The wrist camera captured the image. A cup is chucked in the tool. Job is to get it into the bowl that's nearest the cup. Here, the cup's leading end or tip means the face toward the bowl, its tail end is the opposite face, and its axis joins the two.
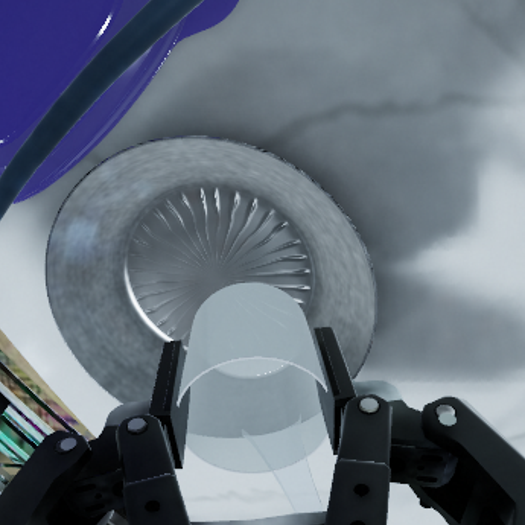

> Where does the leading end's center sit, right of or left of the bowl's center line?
Right
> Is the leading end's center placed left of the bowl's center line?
No
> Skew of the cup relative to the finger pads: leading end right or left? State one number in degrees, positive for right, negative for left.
0
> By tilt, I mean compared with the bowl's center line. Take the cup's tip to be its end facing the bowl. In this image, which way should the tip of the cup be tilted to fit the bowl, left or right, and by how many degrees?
Right, 10 degrees
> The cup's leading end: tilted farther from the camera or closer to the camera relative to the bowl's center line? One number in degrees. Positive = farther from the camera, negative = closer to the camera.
4
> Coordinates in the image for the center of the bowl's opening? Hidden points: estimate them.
(199, 312)
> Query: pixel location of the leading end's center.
(249, 332)
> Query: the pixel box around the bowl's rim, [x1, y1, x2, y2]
[47, 139, 373, 436]
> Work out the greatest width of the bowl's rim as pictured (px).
336 px
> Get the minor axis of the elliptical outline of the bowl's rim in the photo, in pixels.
285 px
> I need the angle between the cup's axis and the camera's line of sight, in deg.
33°
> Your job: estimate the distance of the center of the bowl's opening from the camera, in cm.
18.6 cm
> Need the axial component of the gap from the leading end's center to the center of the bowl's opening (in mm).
4.0 mm
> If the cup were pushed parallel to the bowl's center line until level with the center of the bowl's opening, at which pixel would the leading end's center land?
(251, 327)
